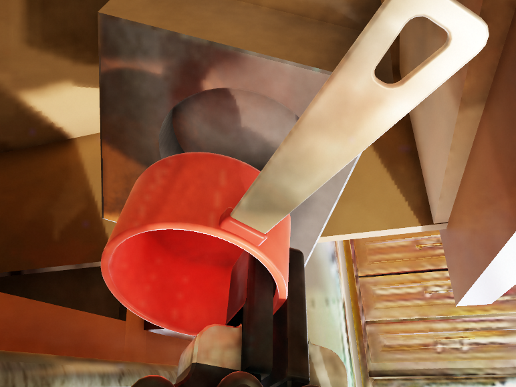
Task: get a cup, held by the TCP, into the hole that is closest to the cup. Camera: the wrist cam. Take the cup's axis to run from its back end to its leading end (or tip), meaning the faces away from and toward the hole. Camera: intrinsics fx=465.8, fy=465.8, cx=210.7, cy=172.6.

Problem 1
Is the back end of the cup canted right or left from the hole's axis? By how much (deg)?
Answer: 3° right

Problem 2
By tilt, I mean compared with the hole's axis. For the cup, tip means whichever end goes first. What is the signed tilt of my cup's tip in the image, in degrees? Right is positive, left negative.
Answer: -3°

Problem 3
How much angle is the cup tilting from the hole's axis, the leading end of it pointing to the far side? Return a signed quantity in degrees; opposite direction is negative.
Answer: 1

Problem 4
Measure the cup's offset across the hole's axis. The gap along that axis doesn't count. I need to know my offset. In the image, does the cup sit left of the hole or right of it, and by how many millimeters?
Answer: Left of it, 2.9 mm

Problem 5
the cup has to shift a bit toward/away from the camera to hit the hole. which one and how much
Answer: toward, 4.6 mm
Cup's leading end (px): (210, 209)
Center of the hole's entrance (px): (235, 158)
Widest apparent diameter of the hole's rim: 163 px
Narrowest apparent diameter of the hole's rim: 123 px
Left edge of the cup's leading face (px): (137, 188)
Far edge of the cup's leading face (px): (197, 254)
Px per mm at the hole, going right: 2.8

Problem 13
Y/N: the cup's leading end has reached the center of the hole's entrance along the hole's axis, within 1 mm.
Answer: No
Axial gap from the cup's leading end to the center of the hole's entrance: 22.6 mm
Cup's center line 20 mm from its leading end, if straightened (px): (195, 256)
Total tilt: 3°
